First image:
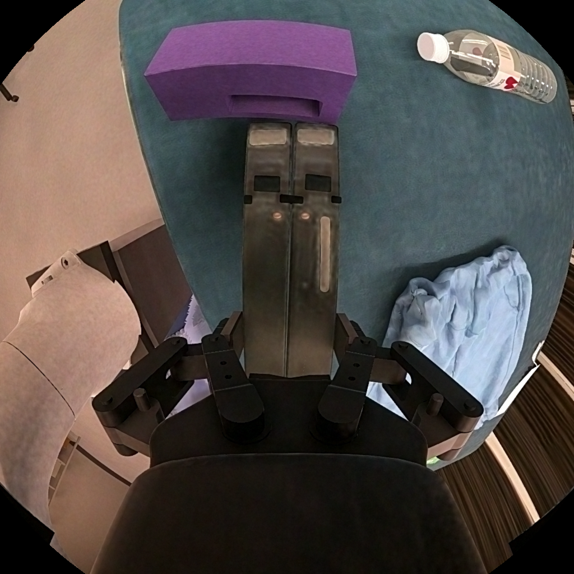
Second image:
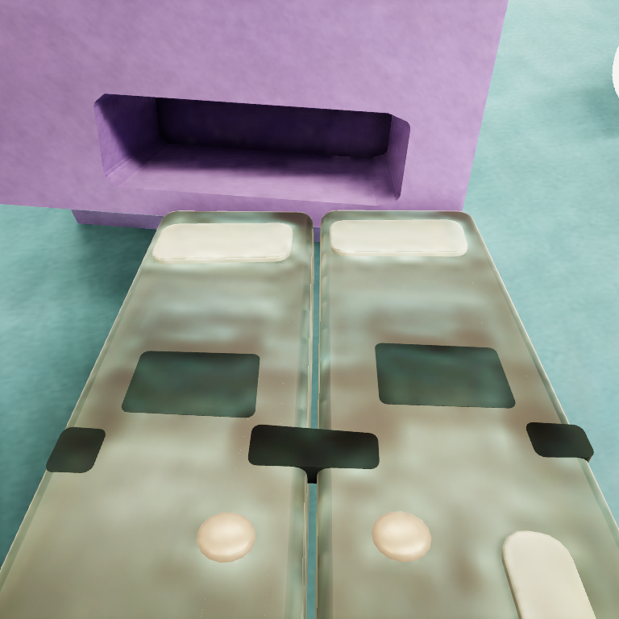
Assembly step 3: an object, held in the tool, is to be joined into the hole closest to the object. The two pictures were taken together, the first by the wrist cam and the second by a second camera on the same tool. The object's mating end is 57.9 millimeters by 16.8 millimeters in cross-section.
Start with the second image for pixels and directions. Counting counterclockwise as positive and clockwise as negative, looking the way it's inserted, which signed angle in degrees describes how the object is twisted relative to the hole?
3.5°
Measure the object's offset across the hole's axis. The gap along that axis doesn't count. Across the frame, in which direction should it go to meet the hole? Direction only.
left
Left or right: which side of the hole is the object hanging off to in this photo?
right
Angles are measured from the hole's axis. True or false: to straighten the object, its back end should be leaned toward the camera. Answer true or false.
true
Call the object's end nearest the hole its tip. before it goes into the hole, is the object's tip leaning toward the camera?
yes
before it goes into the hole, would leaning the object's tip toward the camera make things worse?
yes
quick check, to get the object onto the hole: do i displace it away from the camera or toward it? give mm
toward the camera, 11.2 mm
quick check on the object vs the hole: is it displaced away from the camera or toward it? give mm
away from the camera, 11.2 mm
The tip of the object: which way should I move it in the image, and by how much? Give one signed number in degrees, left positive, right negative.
-4.4°
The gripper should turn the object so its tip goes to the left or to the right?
So the tip goes to the right.
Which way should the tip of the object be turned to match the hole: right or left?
Right
